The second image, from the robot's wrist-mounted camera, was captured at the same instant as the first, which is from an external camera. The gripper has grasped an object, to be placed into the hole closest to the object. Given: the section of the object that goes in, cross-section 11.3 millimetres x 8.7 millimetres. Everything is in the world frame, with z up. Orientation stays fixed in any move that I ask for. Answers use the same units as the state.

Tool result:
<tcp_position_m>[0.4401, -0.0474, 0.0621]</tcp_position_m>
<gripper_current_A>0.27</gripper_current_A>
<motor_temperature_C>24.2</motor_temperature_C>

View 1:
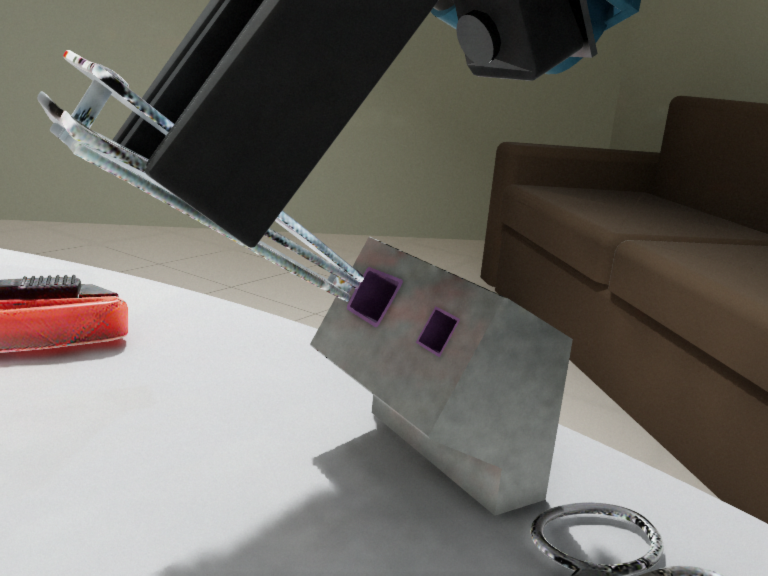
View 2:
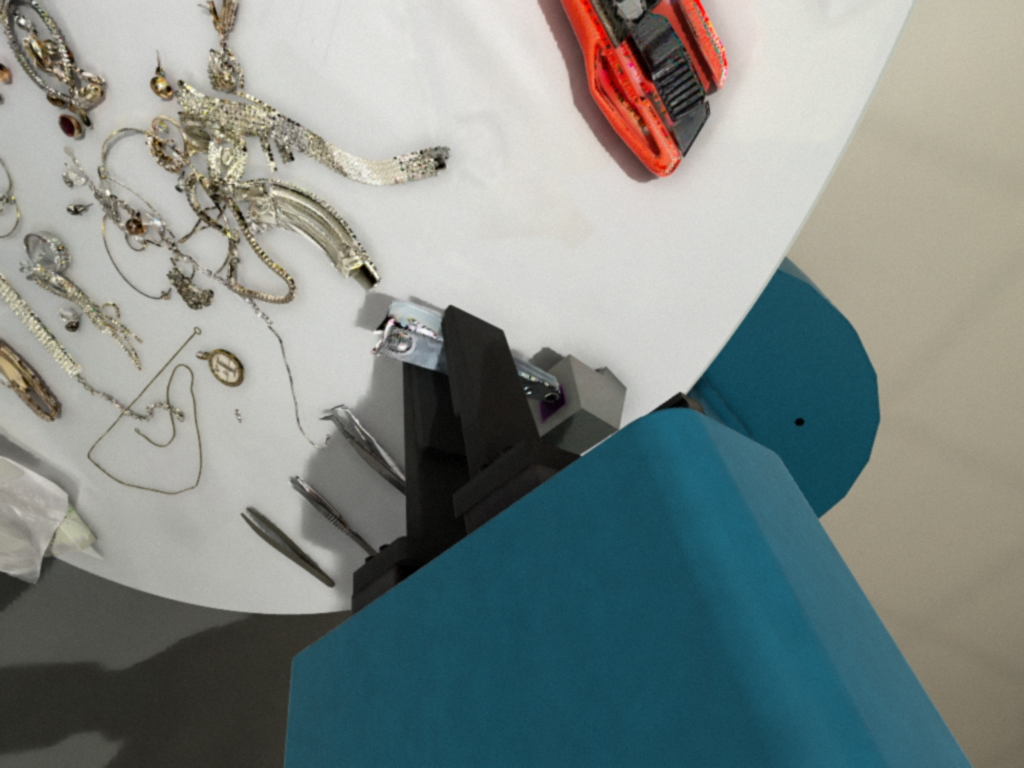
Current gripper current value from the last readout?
0.27 A
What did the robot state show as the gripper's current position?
[0.4401, -0.0474, 0.0621]
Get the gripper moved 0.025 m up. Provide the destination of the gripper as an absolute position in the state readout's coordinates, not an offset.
[0.4401, -0.0474, 0.0871]
